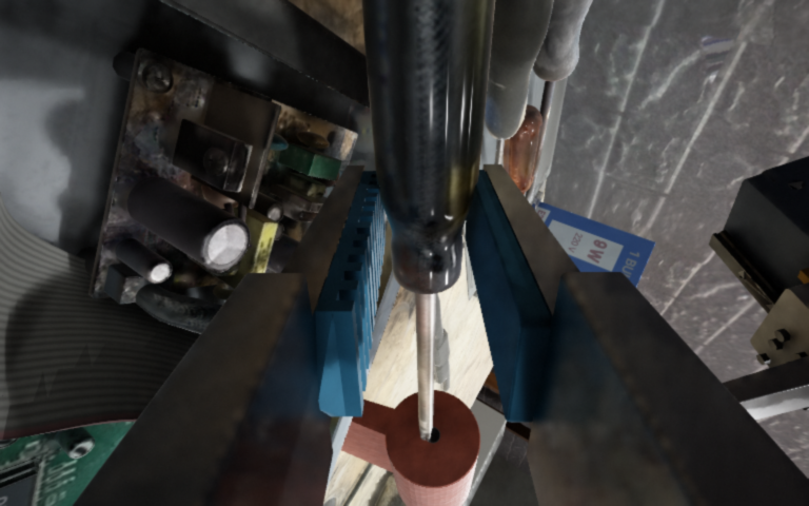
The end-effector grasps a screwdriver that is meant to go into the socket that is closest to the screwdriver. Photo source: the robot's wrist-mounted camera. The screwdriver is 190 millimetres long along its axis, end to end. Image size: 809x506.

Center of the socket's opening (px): [432, 434]
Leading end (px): [425, 438]
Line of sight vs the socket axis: 19°
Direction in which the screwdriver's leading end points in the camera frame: [0.03, 0.71, 0.71]
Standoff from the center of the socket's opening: 10.1 mm
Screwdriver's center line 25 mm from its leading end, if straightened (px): [424, 414]
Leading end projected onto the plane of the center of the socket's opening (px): [426, 447]
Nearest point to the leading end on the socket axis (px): [432, 426]
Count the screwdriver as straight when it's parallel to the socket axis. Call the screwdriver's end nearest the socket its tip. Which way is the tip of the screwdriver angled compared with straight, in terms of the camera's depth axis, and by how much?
Toward the camera, 3°
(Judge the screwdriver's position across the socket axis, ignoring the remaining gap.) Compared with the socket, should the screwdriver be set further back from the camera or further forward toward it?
Further back
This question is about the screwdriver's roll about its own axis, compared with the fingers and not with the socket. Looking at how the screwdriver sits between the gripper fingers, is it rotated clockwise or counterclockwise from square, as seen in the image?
Clockwise
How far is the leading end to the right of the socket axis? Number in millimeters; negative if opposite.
-2.8
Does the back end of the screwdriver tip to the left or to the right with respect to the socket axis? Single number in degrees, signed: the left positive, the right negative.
-1
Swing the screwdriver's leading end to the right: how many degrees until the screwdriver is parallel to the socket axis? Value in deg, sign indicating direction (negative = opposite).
1
